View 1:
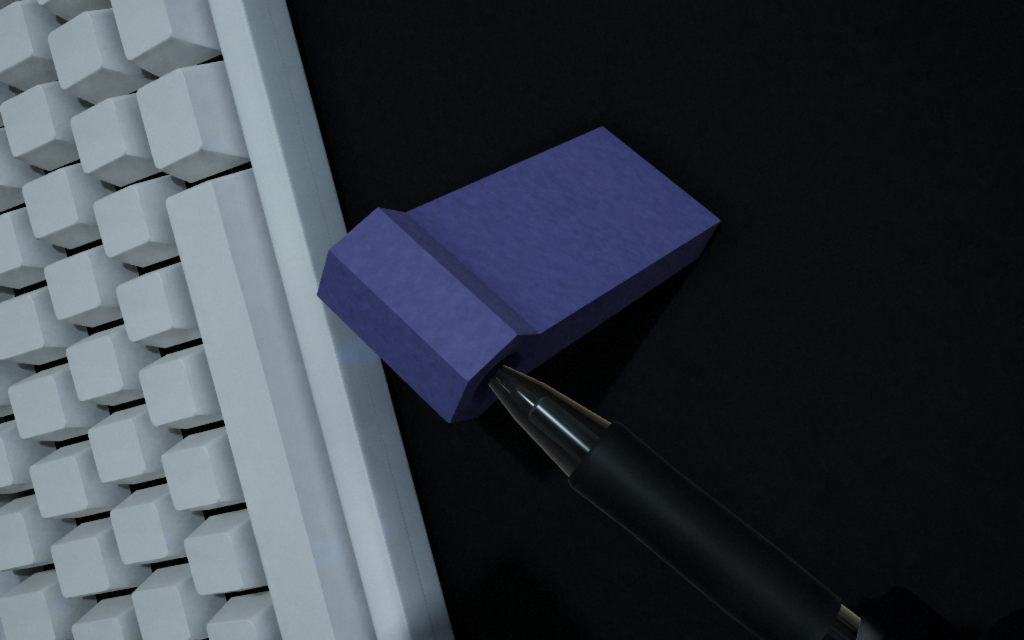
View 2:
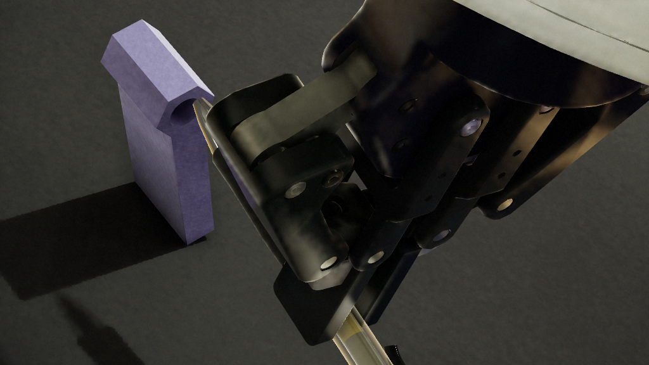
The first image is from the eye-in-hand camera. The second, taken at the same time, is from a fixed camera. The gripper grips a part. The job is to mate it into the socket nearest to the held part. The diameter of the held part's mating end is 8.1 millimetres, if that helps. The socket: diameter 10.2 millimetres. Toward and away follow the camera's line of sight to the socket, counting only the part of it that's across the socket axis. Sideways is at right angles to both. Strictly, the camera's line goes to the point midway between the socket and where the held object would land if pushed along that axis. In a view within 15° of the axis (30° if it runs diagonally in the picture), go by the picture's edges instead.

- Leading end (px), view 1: (496, 374)
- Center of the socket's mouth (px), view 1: (496, 378)
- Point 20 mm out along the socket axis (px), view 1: (596, 470)
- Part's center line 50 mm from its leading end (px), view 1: (785, 602)
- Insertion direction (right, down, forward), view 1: [-0.71, -0.64, 0.31]
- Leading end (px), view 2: (198, 101)
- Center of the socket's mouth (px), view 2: (185, 112)
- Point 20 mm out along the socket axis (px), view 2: (224, 159)
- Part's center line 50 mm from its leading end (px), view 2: (290, 241)
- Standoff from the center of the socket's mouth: 1 mm
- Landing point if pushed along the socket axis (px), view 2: (196, 99)
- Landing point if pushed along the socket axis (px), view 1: (491, 370)

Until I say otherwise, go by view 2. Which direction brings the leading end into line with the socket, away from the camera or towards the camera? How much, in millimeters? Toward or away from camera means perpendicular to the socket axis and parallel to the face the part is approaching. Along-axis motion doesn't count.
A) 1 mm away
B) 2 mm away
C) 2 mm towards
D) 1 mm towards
B

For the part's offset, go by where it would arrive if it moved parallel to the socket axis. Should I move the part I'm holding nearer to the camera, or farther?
I should move it farther.

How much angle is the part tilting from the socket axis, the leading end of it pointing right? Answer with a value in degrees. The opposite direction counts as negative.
6

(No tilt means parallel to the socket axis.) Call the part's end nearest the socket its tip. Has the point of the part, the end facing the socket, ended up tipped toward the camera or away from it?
Toward the camera

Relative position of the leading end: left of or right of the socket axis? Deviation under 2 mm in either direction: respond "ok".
Right

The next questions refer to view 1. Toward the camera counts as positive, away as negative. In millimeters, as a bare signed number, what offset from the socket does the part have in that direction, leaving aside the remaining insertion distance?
5

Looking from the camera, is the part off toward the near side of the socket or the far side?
Near side
